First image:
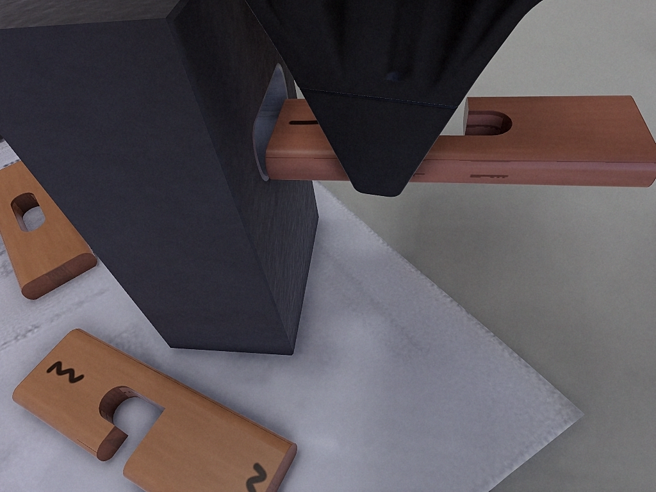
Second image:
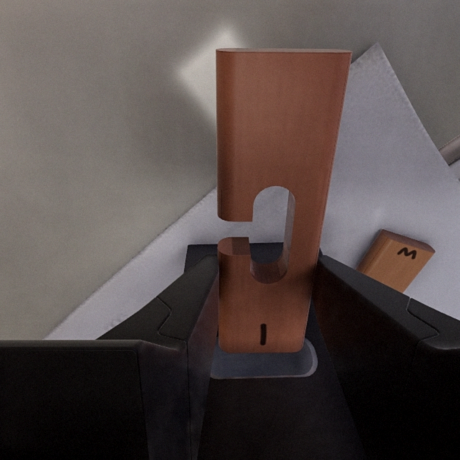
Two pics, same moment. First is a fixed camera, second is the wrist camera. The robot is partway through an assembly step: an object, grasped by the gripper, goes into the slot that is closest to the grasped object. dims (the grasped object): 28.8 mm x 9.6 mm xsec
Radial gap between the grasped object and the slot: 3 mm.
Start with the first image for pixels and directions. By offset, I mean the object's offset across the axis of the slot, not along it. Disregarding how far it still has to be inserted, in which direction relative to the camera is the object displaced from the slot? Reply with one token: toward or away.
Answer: away
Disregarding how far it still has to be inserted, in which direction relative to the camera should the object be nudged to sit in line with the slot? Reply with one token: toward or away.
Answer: toward
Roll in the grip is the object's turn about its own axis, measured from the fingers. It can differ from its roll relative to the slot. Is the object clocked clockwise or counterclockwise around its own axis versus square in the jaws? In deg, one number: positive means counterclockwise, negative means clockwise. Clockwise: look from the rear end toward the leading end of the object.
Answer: 0.2
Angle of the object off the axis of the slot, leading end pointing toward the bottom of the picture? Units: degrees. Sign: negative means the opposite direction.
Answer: -1.3
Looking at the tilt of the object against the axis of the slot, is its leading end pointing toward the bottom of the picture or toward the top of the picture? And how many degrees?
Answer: 1.3 degrees up
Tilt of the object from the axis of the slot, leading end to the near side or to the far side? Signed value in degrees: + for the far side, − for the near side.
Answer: 1.1
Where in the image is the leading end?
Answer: (279, 137)
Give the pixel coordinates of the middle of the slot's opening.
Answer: (272, 119)
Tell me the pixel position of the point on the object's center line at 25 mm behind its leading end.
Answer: (370, 138)
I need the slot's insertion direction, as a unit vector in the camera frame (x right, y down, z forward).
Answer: [-0.99, -0.02, 0.16]
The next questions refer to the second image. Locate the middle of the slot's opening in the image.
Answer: (259, 355)
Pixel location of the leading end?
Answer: (260, 341)
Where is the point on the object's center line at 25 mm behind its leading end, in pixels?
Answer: (265, 284)
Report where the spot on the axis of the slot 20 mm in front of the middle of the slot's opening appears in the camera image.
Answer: (260, 311)
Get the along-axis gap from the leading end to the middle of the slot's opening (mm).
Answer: 1.0
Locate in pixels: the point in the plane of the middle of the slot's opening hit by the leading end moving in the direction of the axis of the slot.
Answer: (260, 343)
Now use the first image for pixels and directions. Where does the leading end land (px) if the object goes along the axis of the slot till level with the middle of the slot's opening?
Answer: (275, 137)
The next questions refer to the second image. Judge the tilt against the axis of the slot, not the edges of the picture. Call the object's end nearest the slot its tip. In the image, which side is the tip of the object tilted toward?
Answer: Left
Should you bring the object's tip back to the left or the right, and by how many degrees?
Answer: The right, 1.6°
